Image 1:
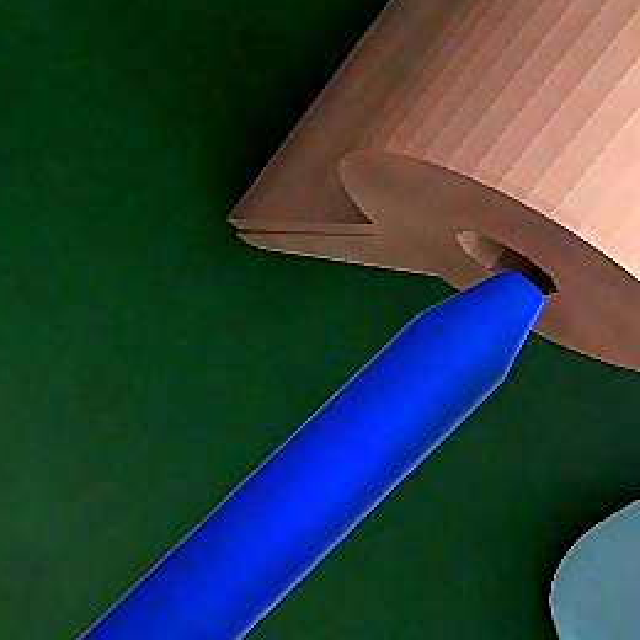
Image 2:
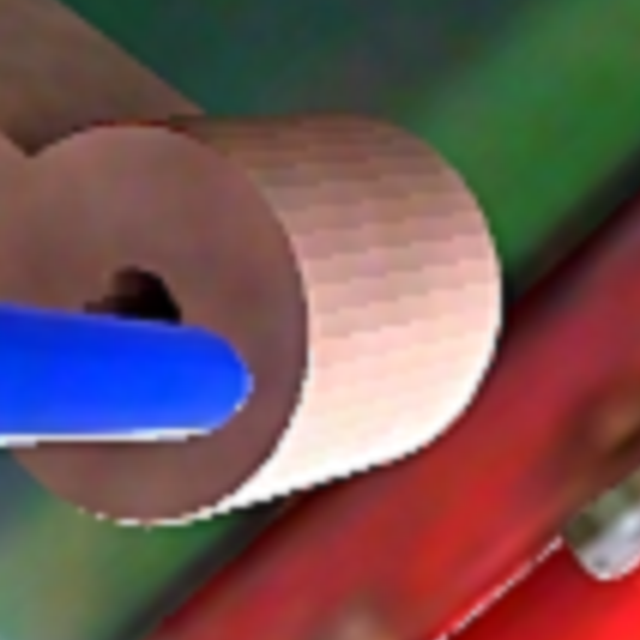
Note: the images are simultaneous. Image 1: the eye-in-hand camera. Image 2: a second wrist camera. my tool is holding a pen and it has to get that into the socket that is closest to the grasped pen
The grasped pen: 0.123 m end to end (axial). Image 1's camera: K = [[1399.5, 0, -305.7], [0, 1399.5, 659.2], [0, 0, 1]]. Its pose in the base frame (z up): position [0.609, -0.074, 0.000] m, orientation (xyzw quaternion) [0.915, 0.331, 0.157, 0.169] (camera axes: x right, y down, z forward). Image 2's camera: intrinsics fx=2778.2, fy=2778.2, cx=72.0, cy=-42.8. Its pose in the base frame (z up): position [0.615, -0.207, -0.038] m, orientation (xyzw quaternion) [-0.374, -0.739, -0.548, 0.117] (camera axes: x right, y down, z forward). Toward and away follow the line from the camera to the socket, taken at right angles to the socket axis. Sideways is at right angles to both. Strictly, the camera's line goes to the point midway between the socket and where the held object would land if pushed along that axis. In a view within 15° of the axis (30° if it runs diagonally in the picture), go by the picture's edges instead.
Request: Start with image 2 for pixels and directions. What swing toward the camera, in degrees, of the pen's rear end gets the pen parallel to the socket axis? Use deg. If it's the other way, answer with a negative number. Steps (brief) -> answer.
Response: Leading end at (229, 382)
20 mm back along its center line: (75, 376)
If it were straight, that would be at (67, 418)
The difference has a component of 14.3 px toward the camera
At about 14.77 px/mm, that's 14.3 / 14.77 = 1.0 mm
Its rear end leans asin(1.0 / 20) = 3° that way, so its leading end points away from the camera
Final answer: -3
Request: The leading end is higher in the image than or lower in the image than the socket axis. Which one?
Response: Lower
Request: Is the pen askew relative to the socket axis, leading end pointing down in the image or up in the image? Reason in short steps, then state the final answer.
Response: Leading end at (229, 382)
20 mm back along its center line: (75, 376)
If it were straight, that would be at (67, 418)
The difference has a component of 39.5 px up in the image
At about 17.56 px/mm, that's 39.5 / 17.56 = 2.2 mm
Its rear end leans asin(2.2 / 20) = 6° that way, so its leading end points down in the image
Final answer: Down
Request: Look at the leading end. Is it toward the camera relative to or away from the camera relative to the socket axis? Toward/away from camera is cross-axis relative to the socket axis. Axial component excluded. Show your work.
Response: Image 2: leading end at (229, 382), socket at (130, 322)
Image 1: leading end at (523, 285), socket at (506, 263)
Let g be the gap along the axis, d the offset away from image 2's camera, and s the offset downward in image 2
s ≈ 5.0 mm
In image 2 it looks -5.6 mm out along the axis: 0.5 g + 0.86 d - 0.02 s = -5.6
In image 1 it looks 0.5 mm out along the axis: 0.97 g + 0.23 d - 0.09 s = 0.5
Solving: g = 2.9 mm, d = -8.1 mm
Final answer: Toward
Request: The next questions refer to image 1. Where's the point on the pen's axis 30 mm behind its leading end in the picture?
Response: (168, 629)
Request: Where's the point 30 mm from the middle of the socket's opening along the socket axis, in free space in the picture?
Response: (220, 614)
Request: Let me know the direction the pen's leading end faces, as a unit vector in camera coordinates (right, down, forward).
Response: [0.64, -0.71, -0.28]
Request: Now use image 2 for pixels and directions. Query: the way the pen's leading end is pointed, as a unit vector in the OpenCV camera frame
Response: [0.49, 0.15, 0.86]
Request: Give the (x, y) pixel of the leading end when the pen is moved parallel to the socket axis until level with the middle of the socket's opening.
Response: (249, 377)
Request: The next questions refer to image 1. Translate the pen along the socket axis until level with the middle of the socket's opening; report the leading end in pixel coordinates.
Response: (556, 245)
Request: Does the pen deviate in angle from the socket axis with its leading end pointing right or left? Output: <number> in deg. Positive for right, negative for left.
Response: 7
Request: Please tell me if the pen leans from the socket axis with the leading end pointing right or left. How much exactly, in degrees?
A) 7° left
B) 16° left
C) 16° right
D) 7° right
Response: D
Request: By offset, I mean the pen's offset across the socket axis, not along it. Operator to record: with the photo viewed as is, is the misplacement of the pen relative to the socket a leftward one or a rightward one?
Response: Rightward
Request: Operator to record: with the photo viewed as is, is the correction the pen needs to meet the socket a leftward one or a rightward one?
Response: Leftward
